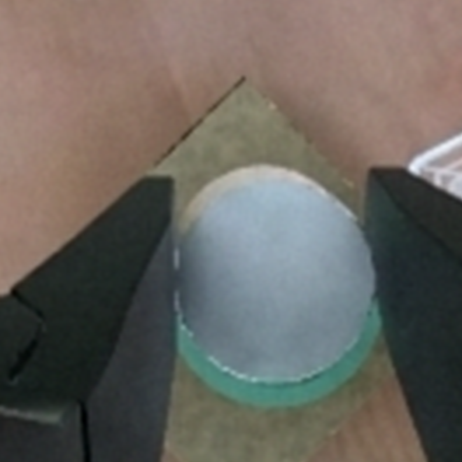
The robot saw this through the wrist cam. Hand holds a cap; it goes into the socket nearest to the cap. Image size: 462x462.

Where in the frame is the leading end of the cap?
x=263, y=255
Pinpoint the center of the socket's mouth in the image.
x=275, y=297
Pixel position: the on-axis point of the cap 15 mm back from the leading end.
x=272, y=275
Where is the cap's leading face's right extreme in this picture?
x=352, y=255
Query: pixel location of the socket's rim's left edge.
x=185, y=297
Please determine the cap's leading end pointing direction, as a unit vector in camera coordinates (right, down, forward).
[-0.02, 0.05, 1.00]
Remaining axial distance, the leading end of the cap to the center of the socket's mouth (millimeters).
Can't tell exactly when looking along the axis: probably 25 to 41 mm. A side view would help.
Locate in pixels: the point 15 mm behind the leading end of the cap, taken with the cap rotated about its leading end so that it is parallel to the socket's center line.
x=273, y=276
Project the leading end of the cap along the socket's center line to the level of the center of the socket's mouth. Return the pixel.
x=250, y=229
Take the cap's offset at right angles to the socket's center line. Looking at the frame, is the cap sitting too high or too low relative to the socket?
Too high
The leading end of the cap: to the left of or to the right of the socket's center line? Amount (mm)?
left, 4.0 mm
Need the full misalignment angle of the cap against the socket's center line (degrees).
0.3°
